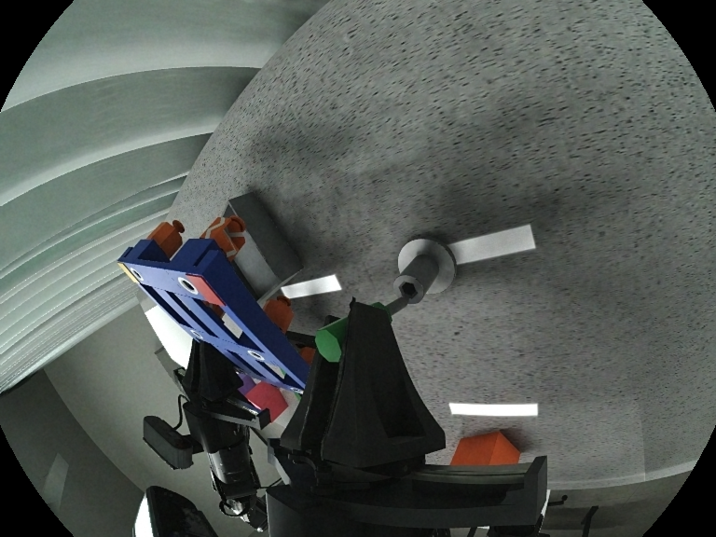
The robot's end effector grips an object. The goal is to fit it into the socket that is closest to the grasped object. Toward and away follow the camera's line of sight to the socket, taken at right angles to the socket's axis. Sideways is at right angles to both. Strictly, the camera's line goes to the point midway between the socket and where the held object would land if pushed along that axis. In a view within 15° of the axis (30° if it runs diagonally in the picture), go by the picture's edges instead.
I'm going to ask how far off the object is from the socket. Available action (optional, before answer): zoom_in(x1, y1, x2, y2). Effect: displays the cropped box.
zoom_in(360, 260, 460, 360)
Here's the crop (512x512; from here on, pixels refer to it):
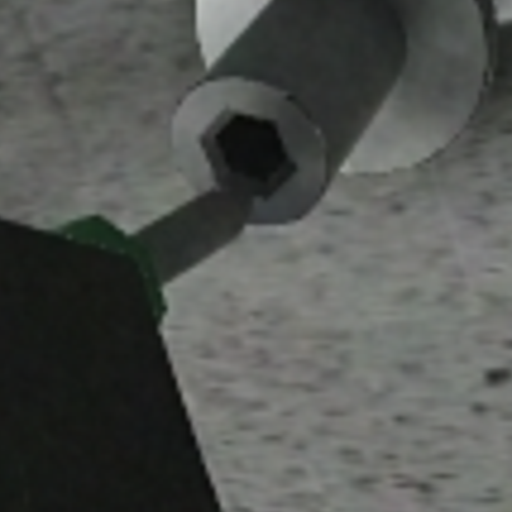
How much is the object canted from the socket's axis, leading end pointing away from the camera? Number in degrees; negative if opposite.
7.1
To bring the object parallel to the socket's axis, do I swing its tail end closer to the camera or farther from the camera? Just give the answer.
farther
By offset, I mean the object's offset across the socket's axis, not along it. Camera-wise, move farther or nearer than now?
Nearer
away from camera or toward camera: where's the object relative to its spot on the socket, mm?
away from camera, 2.3 mm
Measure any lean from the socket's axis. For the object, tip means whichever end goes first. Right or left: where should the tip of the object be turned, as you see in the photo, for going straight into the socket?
left
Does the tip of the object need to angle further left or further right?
Further left
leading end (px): x=246, y=199
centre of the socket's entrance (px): x=247, y=154
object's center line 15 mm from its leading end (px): x=183, y=238
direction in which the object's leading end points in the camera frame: [0.63, -0.21, 0.75]
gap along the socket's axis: 4.5 mm
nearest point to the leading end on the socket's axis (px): x=233, y=171
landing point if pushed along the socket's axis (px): x=260, y=181
